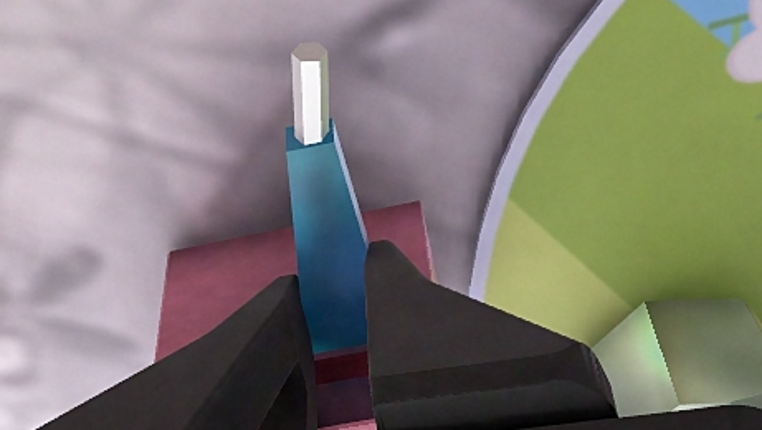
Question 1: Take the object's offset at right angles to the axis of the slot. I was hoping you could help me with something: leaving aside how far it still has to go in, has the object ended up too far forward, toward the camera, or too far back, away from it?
back
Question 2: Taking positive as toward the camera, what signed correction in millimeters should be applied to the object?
+3.8 mm
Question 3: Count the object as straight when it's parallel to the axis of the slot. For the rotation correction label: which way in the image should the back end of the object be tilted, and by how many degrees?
Left, 3°
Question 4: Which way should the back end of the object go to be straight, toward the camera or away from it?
Away from the camera, by 10°.
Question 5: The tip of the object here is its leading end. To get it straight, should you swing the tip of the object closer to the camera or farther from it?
closer
